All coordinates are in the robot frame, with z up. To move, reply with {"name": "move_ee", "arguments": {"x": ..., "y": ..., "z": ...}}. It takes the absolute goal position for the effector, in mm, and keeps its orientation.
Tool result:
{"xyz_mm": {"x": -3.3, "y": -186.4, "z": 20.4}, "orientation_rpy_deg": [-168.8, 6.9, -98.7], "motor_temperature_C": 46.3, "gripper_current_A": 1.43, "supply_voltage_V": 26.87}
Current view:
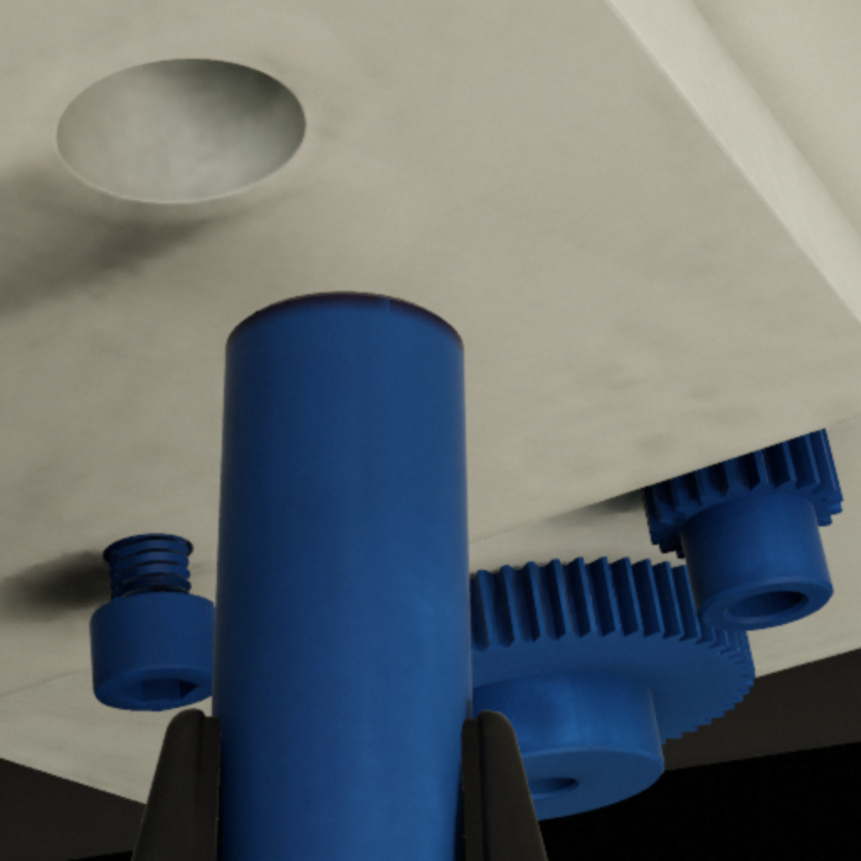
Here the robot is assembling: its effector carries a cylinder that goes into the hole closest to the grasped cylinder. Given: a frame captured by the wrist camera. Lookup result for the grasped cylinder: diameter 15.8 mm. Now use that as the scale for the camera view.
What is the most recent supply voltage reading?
26.87 V
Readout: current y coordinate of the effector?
-186.4 mm
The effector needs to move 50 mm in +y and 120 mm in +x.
{"name": "move_ee", "arguments": {"x": 116.7, "y": -136.4, "z": 20.4}}
